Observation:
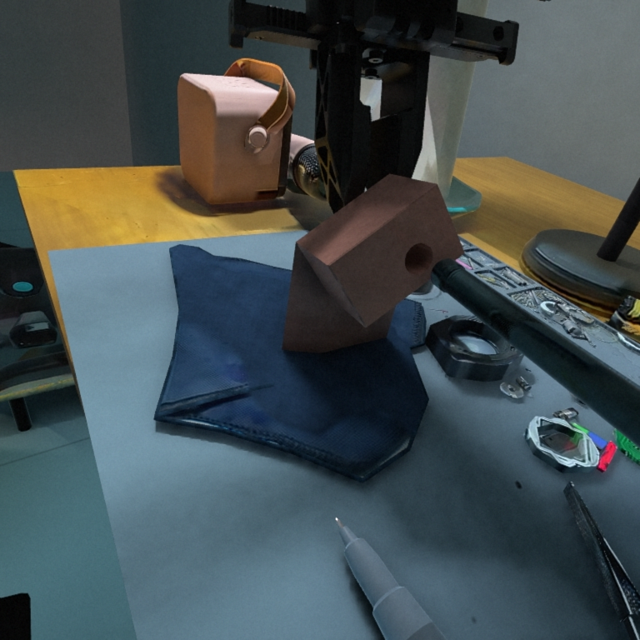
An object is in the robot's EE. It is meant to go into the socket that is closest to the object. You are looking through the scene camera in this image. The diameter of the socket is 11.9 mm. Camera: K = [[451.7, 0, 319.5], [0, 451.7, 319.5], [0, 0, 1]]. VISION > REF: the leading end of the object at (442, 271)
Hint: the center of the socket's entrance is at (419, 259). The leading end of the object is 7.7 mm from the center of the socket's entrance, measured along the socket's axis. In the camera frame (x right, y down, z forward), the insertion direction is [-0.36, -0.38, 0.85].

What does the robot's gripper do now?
Tilt the object's back end 7° toward the top of the picture and 3° nearer to the camera, pivoting on its leading end. Shift the object 6.0 mm nearer to the camera. Then slide it straight in.
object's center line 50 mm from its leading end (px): (547, 350)
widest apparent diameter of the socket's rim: 33 px
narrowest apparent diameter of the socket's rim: 26 px
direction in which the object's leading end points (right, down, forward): [-0.35, -0.50, 0.79]
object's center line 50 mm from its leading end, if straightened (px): (556, 327)
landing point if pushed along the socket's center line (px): (430, 265)
